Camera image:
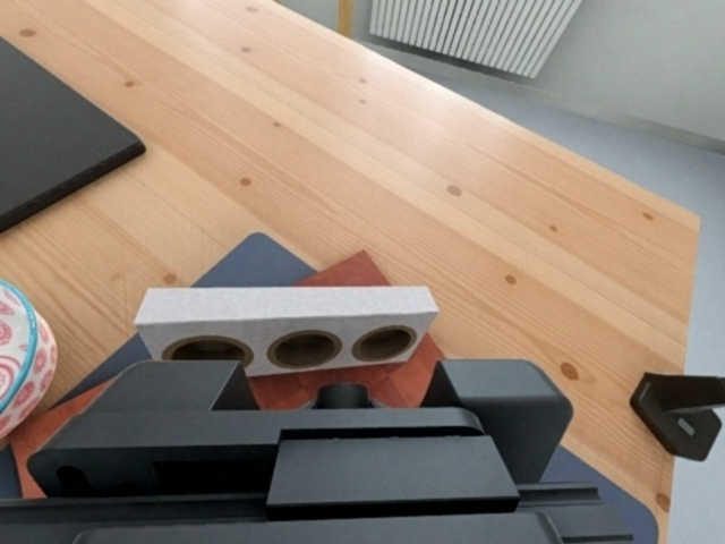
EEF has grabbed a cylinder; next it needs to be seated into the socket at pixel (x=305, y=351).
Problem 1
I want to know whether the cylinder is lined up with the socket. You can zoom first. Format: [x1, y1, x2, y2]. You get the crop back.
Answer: [240, 230, 440, 430]
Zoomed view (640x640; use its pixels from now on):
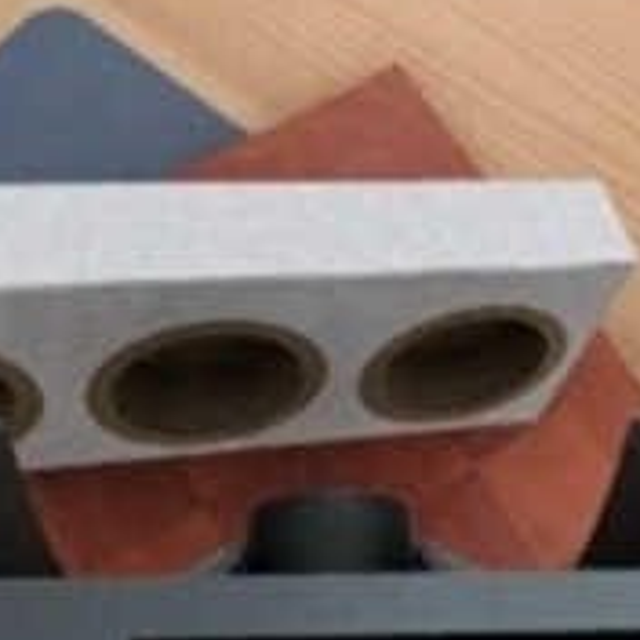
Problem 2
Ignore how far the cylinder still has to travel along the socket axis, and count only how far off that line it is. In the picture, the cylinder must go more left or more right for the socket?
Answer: More left
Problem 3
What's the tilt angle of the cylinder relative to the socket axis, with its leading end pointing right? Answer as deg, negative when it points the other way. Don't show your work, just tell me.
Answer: 10
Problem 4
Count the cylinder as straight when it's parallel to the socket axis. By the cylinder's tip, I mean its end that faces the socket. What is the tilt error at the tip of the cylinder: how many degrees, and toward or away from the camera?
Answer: 6° toward the camera
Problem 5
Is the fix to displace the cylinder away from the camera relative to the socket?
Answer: No
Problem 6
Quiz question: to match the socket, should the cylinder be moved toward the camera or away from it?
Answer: Toward it
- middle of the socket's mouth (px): (210, 388)
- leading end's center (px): (331, 515)
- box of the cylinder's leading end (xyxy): [247, 489, 414, 538]
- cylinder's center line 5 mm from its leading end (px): (331, 546)
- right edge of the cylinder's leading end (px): (414, 514)
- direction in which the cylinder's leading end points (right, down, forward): [-0.03, -0.78, 0.63]
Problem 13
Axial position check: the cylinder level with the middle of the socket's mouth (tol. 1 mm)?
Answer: no
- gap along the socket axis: 23.2 mm
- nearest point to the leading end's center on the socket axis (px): (220, 515)
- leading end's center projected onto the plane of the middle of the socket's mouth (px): (311, 395)
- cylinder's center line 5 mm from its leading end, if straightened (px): (336, 544)
